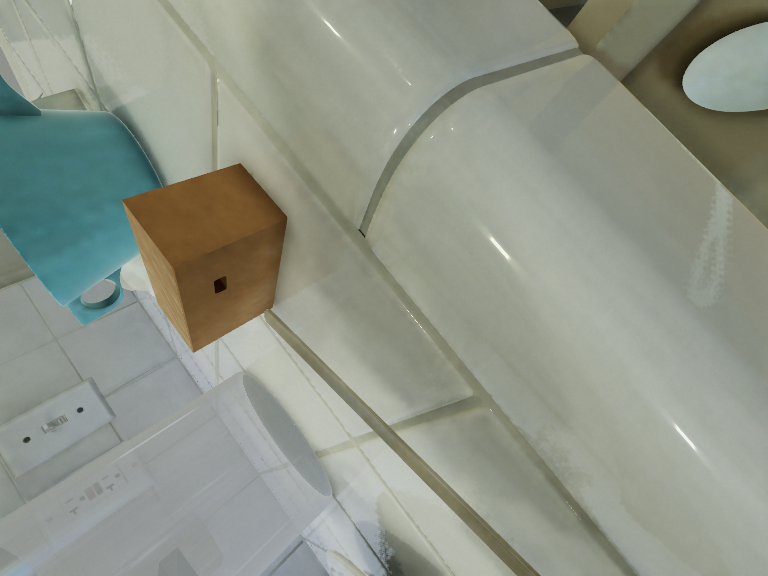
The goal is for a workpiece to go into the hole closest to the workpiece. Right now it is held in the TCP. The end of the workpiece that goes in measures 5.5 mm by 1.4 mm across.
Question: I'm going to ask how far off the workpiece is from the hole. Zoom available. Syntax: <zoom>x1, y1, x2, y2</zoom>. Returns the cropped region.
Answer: <zoom>150, 220, 380, 450</zoom>
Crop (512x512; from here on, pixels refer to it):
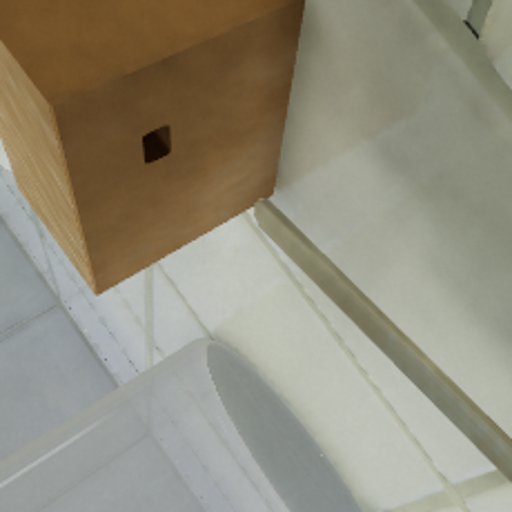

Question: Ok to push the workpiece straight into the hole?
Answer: No. Tilt the workpiece's back end 5° left and 12° to the far side, pivoting on its leading end. Turn it 7° counterclockwise, as seen from its back end. Shift the workpiece 5.2 mm left and 4.0 mm to the far side. Then slide it straight in.

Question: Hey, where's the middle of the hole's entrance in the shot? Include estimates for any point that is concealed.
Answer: [157, 144]

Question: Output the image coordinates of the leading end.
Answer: [258, 207]

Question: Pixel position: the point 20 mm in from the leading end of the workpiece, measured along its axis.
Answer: [356, 305]

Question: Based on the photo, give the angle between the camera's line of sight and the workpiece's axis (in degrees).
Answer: 58

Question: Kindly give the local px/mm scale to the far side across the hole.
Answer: 3.4

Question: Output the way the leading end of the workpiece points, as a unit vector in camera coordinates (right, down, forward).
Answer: [-0.72, -0.58, 0.38]

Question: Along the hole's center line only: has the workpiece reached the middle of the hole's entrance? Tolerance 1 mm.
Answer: no

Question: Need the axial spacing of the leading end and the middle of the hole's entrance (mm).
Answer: 17.6

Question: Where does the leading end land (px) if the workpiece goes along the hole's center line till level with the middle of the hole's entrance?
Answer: [182, 111]
